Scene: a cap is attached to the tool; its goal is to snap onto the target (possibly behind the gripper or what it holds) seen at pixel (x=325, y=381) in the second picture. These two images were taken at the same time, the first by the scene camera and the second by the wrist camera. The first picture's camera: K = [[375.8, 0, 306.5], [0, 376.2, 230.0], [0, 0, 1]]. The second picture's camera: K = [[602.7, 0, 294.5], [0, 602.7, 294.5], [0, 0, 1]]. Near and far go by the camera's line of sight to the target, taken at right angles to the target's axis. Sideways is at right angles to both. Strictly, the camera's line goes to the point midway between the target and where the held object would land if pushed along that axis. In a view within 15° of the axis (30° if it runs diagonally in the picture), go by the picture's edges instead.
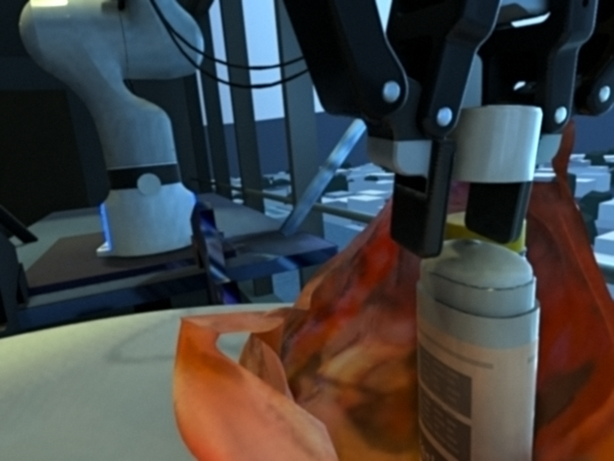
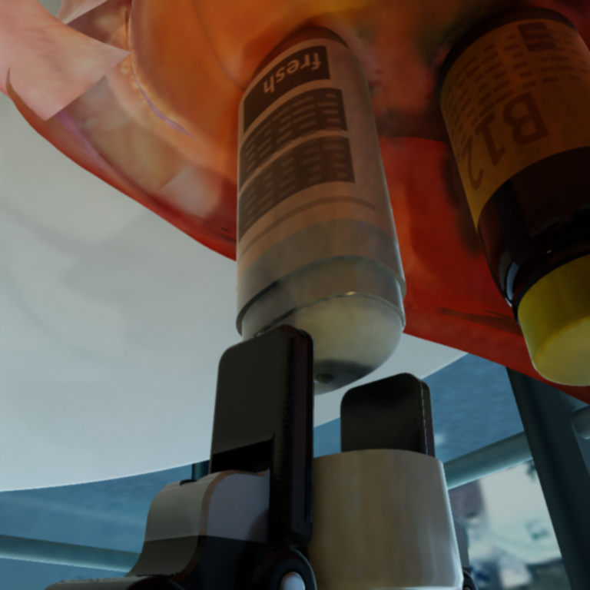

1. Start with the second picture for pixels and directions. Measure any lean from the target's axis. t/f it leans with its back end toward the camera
false

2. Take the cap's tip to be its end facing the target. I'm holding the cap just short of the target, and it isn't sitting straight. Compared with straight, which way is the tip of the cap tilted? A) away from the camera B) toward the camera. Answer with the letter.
B

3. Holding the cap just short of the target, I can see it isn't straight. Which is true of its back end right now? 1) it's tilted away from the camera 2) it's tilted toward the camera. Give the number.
1

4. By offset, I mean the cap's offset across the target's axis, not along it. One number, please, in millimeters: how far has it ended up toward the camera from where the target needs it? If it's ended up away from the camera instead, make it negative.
+3.7 mm

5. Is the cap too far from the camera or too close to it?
Too close to the camera, by 3.7 mm.

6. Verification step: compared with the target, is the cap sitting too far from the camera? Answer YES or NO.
NO
